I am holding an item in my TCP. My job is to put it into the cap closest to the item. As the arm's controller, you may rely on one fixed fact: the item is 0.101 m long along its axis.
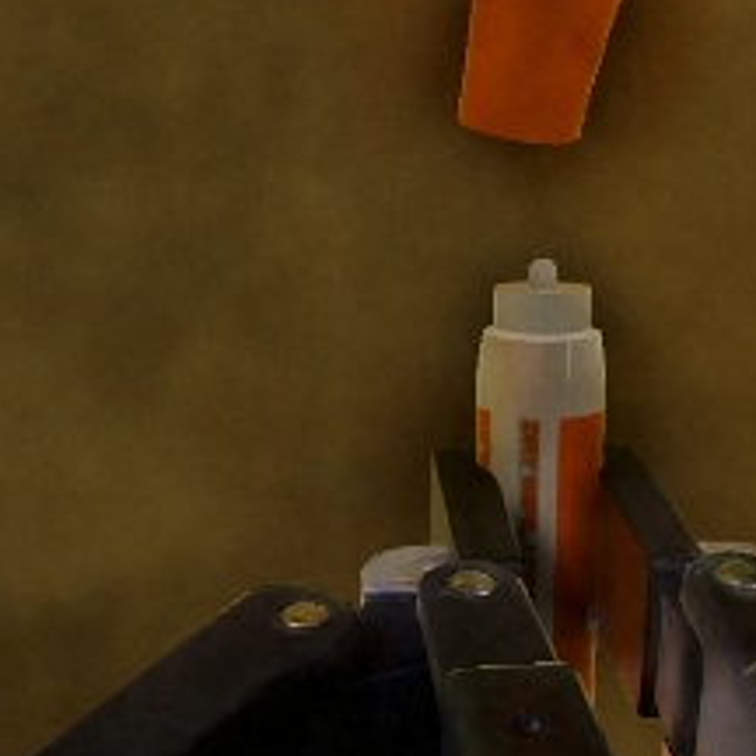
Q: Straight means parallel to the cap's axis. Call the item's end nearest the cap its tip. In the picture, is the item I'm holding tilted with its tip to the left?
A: Yes
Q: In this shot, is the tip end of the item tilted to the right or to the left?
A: It's tilted to the left.
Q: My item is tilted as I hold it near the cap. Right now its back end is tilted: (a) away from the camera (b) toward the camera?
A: b
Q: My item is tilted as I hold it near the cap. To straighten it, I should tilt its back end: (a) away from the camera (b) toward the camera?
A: a
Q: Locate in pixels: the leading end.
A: x=543, y=258
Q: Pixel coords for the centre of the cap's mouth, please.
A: x=517, y=126
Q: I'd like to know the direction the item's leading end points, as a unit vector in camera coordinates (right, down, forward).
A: [-0.03, -0.98, -0.22]
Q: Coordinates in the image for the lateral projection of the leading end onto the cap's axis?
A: x=490, y=253
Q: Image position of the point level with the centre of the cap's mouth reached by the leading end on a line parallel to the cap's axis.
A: x=572, y=132
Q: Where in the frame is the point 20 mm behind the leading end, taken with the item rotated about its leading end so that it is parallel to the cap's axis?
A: x=511, y=390
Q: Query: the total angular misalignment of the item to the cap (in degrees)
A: 16
